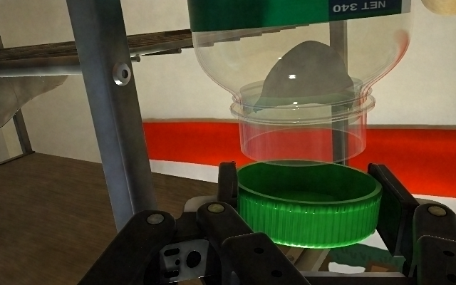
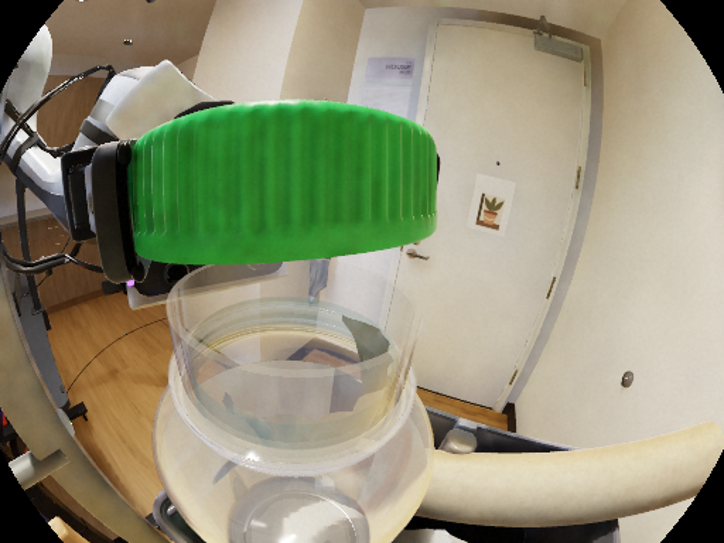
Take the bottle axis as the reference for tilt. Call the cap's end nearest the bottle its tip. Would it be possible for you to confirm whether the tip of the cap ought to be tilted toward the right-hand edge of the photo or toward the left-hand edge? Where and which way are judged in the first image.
It ought to be tilted toward the left-hand edge.
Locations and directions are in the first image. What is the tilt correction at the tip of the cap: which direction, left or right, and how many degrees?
Left, 5°
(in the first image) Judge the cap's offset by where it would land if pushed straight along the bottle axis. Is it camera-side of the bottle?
Yes.
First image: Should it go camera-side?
No.
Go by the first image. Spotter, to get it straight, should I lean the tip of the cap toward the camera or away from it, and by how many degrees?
Toward the camera, 7°
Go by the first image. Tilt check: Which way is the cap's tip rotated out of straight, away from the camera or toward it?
The tip is rotated 7° away from the camera.
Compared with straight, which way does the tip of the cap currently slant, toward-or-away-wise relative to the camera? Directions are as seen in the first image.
Away from the camera
